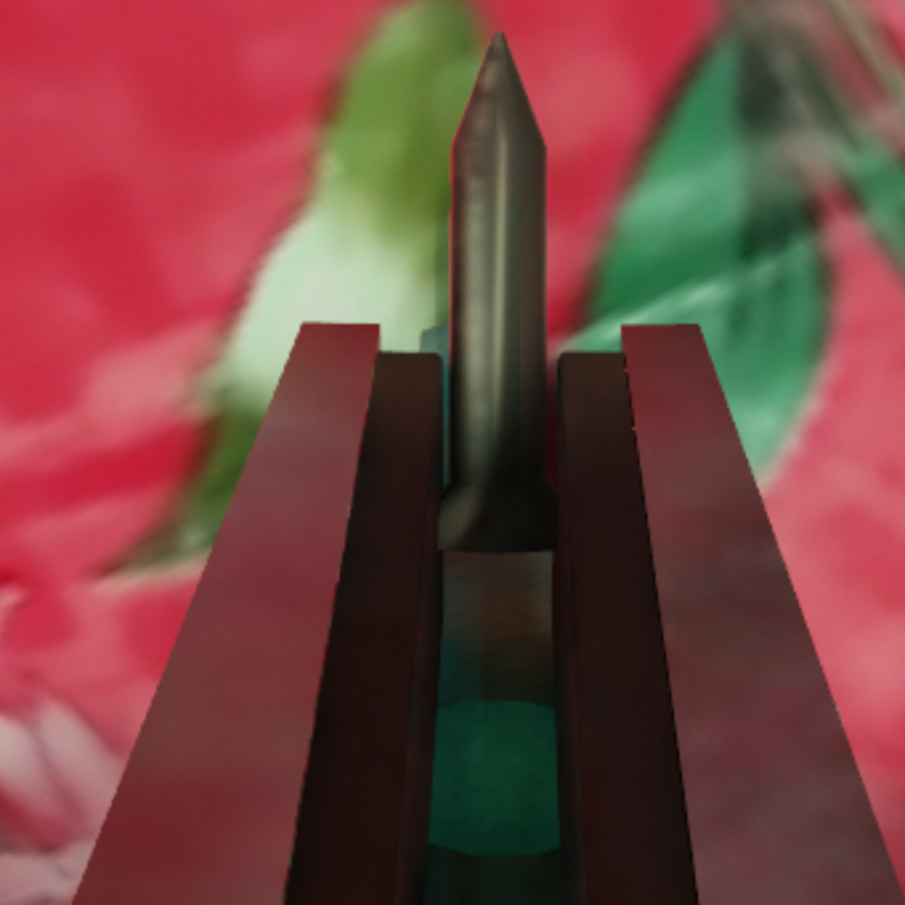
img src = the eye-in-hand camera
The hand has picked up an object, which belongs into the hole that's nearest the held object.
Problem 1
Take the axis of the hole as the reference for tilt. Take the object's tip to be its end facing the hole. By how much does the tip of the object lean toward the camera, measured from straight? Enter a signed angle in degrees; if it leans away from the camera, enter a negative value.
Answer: 21°
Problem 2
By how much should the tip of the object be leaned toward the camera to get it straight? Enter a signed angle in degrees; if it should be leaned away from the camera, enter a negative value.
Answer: -21°
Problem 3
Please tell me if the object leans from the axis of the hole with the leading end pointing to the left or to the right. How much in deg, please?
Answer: 1° right
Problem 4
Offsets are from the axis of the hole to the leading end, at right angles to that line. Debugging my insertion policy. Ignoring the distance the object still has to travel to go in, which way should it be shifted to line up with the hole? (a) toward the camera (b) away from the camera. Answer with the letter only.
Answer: a
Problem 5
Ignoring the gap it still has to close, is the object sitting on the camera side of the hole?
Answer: No
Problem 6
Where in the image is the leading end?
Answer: (498, 539)
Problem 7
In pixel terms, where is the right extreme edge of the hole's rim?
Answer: (631, 773)
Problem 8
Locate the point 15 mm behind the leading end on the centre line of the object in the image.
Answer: (498, 224)
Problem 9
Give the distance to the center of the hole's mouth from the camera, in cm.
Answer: 7.4 cm
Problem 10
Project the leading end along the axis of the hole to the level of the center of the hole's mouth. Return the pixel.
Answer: (496, 659)
